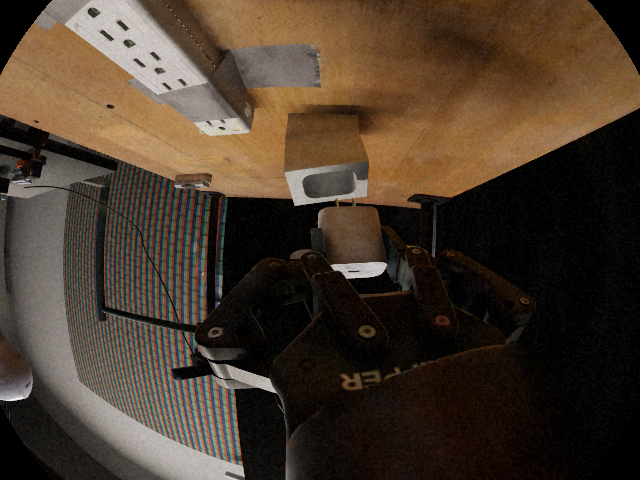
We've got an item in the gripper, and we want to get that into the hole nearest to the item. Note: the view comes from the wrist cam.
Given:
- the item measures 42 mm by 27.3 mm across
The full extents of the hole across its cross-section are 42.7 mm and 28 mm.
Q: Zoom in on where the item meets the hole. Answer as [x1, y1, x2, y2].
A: [260, 130, 430, 300]
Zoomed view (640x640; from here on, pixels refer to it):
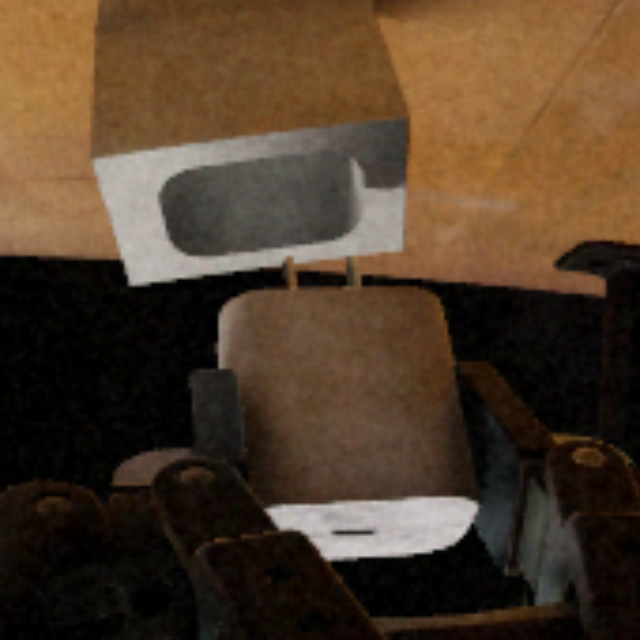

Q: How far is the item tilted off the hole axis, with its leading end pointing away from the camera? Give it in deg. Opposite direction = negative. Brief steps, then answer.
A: If it were straight, the item would be seen about 50° from end-on
It's seen about 53° from end-on
Its tail end leans 53 - 50 = 3° farther from the camera, so its leading end points closer to the camera
So: -3

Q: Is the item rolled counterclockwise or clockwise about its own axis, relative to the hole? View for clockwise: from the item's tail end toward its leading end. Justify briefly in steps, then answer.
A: Across its leading end, its midline runs from (284, 261) to (354, 260)
Matched to the hole, that would run from (283, 264) to (354, 257)
So it's rolled about 8° clockwise
So: Clockwise

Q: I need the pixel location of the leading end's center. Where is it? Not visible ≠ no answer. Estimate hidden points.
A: (319, 260)

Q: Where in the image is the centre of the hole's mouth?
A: (263, 206)

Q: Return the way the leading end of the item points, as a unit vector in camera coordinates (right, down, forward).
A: [-0.05, -0.88, 0.47]

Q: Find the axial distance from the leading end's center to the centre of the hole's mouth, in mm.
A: 17.5 mm

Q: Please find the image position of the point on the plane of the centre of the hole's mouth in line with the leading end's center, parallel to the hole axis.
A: (307, 198)

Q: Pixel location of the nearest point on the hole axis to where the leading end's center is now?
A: (272, 268)
